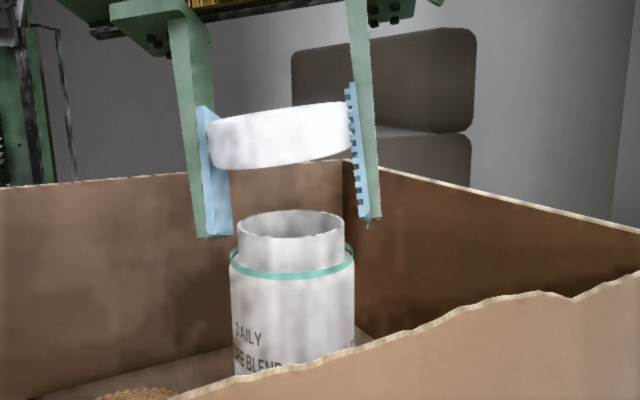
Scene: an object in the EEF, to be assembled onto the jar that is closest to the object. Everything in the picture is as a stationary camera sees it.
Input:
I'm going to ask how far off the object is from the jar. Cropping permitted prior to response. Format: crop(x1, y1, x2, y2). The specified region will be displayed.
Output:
crop(110, 130, 370, 390)
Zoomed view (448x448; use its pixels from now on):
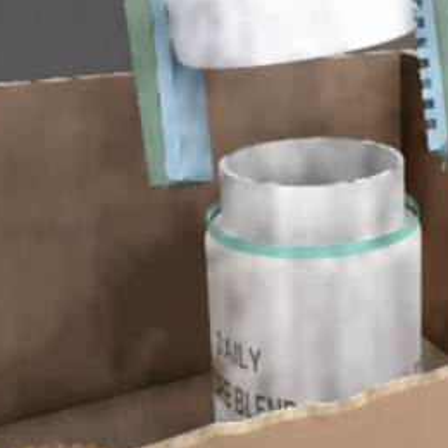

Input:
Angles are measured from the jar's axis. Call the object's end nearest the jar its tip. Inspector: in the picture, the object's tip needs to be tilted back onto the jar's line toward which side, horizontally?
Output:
Left

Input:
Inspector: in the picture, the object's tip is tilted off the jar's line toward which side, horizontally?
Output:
Right

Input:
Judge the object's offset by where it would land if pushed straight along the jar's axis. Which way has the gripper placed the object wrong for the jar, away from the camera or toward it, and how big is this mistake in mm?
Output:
Toward the camera, 16.4 mm.

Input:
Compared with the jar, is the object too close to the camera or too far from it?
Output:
Too close

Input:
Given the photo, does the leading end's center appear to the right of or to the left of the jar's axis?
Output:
Left

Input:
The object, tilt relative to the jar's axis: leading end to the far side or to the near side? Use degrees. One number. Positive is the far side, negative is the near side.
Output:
-1

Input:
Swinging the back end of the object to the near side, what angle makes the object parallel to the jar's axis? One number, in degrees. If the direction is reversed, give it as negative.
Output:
1

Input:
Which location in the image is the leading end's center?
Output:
[300, 43]

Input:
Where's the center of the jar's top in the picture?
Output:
[311, 159]

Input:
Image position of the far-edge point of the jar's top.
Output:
[310, 137]

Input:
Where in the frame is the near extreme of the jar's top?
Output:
[313, 186]

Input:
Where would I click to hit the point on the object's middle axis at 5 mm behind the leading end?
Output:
[296, 20]

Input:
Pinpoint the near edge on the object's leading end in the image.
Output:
[299, 61]

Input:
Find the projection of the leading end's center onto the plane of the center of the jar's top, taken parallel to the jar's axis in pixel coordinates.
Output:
[304, 179]
